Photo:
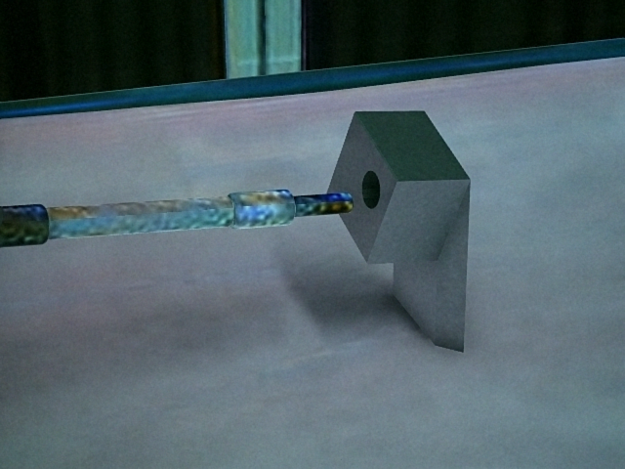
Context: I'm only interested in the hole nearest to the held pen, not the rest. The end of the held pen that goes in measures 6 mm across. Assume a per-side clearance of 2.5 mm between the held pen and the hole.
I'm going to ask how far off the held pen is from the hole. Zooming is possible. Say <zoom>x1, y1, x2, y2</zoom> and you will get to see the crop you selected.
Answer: <zoom>240, 140, 410, 310</zoom>
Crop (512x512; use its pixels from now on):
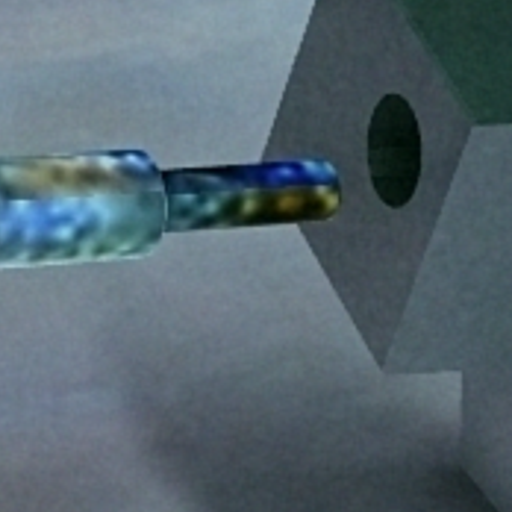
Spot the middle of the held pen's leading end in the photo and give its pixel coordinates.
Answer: (330, 189)
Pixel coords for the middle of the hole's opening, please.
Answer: (394, 150)
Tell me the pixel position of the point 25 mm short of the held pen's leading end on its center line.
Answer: (91, 206)
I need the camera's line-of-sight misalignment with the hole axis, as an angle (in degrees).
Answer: 62°
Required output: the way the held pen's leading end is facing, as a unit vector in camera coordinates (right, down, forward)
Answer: [0.90, -0.07, 0.43]
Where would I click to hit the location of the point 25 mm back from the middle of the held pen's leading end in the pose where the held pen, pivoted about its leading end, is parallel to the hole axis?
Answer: (92, 198)
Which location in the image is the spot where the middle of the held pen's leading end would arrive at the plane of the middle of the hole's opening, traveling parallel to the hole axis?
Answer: (403, 187)
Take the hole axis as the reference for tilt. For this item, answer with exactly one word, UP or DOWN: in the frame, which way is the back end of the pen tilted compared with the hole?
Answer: DOWN
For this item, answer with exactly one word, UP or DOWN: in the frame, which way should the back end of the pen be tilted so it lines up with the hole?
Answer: UP
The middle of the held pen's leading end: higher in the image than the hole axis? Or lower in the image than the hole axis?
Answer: Lower
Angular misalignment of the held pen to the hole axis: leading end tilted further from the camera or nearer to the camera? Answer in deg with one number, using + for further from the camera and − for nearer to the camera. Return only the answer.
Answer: -1
